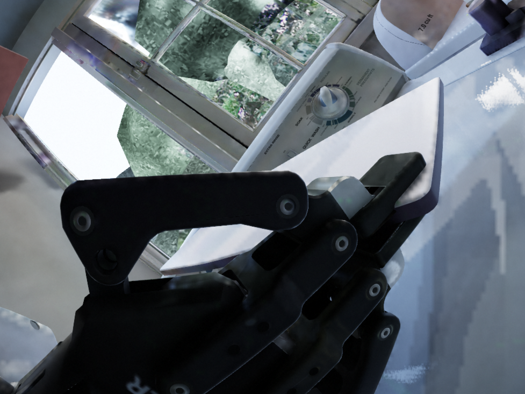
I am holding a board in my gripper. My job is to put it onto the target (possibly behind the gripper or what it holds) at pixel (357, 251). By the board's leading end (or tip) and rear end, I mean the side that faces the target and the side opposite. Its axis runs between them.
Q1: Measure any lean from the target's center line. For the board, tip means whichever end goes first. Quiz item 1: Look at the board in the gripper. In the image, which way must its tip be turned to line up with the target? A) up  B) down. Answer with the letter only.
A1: A

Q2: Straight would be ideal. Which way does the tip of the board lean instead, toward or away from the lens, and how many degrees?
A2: Away from the lens, 10°

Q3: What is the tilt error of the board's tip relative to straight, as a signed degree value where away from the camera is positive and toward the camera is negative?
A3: +10°

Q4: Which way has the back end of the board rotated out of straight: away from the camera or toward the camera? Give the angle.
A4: Toward the camera, 10°
